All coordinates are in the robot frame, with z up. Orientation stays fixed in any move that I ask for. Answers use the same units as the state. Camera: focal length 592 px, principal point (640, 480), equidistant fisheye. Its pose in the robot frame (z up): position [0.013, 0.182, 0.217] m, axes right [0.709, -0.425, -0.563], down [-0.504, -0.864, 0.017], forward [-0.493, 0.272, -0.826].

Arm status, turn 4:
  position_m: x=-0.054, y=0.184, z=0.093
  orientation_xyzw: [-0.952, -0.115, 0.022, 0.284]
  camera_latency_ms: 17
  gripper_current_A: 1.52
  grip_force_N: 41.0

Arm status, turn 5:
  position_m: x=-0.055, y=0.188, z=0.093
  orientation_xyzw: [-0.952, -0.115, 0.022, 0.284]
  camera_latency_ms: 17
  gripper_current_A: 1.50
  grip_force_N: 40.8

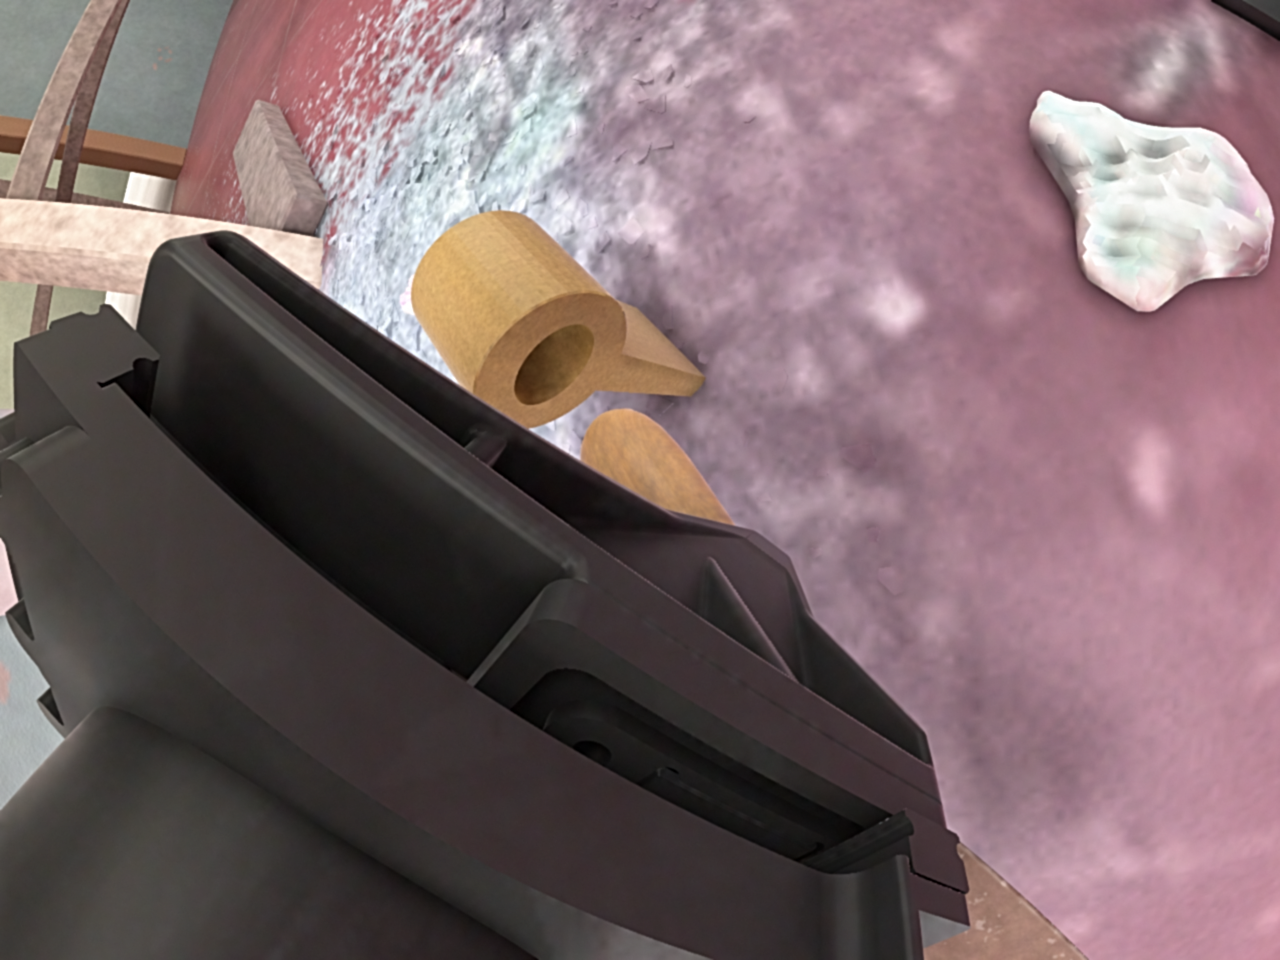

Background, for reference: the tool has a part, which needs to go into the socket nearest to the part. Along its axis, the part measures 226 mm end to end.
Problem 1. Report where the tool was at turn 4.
x=-0.054, y=0.184, z=0.093

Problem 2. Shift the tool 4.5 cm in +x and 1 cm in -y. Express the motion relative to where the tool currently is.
x=0.045, y=-0.010, z=0.000

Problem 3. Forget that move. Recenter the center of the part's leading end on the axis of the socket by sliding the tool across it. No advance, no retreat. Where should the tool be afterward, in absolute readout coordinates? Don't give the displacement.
x=-0.057, y=0.188, z=0.090
